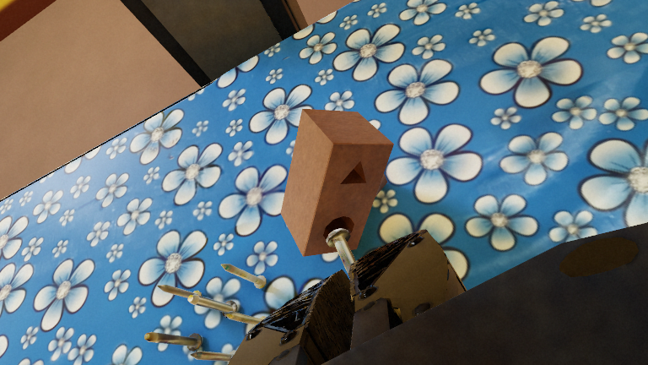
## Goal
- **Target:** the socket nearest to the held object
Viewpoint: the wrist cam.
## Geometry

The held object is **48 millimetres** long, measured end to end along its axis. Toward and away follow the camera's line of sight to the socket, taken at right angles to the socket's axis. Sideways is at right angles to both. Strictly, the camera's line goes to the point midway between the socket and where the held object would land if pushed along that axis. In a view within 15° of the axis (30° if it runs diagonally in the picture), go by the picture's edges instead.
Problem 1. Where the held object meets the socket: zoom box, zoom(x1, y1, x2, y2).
zoom(270, 190, 370, 290)
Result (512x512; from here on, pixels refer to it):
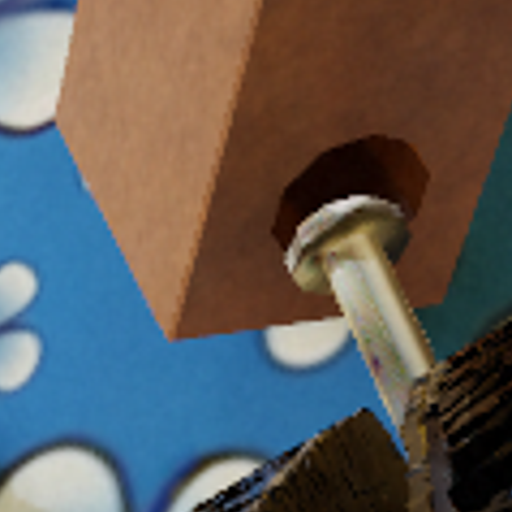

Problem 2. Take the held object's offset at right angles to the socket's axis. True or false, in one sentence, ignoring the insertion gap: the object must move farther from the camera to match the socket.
True, it must move farther from the camera.

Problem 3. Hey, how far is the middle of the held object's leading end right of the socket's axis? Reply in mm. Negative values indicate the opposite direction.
-2.2

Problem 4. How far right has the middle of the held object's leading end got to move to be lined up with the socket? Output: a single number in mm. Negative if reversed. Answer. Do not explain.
+2.2

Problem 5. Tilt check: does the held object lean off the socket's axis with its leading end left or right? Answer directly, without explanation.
Right
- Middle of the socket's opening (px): (351, 203)
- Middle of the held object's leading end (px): (338, 224)
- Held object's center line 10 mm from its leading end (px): (379, 313)
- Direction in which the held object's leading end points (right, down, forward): [-0.34, -0.68, 0.65]
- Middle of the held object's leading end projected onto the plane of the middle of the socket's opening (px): (307, 177)
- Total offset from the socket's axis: 7.0 mm
